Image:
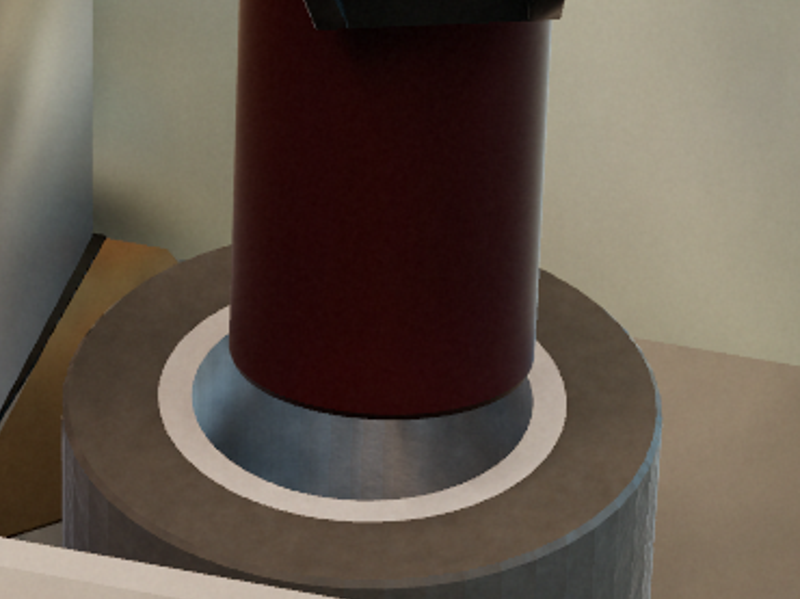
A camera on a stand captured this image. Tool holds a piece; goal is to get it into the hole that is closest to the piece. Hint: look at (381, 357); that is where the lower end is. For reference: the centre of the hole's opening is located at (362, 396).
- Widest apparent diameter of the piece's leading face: 305 px
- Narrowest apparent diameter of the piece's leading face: 129 px
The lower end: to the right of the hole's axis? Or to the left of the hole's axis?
Right
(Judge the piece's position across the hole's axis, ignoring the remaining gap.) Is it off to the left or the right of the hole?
right
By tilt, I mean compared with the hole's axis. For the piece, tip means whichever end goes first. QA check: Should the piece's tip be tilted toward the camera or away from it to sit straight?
The tip should be tilted 11° away from the camera.
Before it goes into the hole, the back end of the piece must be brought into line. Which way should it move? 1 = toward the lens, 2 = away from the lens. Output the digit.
1
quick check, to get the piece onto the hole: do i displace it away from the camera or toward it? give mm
away from the camera, 3.5 mm
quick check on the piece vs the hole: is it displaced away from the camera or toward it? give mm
toward the camera, 3.5 mm
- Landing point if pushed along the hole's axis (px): (379, 420)
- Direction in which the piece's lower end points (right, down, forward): [-0.04, 0.92, 0.38]
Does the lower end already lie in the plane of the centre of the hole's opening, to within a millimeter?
No
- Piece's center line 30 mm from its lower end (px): (394, 42)
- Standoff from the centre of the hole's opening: 6.9 mm
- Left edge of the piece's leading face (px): (228, 351)
